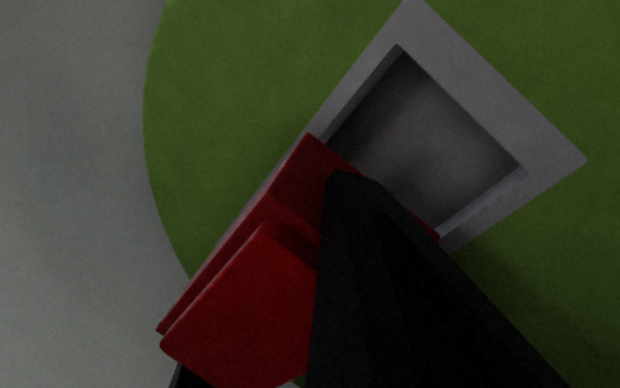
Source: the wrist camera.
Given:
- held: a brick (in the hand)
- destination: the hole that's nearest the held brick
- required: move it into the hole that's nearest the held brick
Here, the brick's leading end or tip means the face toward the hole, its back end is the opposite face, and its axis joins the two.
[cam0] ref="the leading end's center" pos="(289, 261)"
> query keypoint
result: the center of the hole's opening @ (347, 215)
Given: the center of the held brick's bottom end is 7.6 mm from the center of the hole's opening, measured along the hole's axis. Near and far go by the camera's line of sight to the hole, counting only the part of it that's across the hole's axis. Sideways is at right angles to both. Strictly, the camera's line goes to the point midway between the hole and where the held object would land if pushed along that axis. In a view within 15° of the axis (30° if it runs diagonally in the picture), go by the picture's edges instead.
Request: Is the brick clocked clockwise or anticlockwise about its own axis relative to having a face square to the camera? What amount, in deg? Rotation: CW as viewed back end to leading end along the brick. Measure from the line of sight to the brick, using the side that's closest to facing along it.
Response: Clockwise, 13°
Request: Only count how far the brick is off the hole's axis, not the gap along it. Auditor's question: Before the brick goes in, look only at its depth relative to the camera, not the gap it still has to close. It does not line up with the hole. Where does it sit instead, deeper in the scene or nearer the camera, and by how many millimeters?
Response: Deeper in the scene, 15.5 mm
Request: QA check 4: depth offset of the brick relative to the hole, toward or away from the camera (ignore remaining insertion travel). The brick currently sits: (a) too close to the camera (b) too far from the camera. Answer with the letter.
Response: b
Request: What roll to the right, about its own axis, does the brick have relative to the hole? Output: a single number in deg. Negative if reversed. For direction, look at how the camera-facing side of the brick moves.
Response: 1
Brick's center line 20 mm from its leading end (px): (255, 326)
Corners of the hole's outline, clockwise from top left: (396, 42), (530, 174), (316, 327), (234, 240)
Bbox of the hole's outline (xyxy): [234, 42, 530, 327]
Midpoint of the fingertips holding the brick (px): (267, 261)
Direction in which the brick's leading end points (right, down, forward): [0.40, -0.67, 0.63]
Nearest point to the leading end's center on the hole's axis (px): (332, 229)
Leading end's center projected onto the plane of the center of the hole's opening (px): (304, 247)
